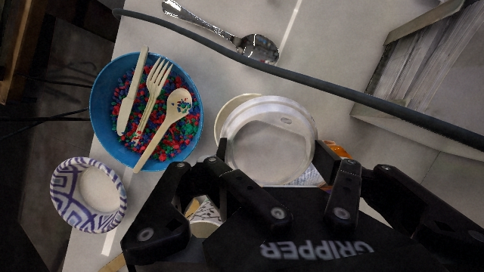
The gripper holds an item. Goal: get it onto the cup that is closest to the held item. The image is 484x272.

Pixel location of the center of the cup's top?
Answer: (251, 131)
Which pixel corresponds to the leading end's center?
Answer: (268, 143)
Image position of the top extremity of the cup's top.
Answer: (251, 92)
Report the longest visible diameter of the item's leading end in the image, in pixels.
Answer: 98
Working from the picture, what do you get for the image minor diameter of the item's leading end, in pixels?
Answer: 86
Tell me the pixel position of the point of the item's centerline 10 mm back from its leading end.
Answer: (269, 149)
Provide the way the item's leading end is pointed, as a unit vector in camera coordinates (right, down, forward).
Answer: [0.03, -0.42, 0.91]
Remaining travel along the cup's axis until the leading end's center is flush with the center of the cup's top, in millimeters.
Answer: Can't tell exactly from nearly end-on: probably 23 to 46 mm. A look from the side would help.
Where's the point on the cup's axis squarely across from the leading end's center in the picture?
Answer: (250, 137)
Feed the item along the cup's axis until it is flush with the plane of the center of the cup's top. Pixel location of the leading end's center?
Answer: (266, 137)
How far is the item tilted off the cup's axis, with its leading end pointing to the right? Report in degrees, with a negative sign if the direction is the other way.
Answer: -3
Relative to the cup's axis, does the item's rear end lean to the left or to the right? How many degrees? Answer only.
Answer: 3° right
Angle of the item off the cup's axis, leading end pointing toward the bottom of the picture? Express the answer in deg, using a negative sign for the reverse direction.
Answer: -16
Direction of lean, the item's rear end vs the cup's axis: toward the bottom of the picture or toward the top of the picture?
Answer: Down
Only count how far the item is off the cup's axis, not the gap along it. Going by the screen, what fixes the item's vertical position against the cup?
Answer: Bring it higher
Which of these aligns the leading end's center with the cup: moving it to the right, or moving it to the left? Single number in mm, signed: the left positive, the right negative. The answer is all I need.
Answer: 17
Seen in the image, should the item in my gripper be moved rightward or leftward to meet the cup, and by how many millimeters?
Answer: Leftward, 17 mm
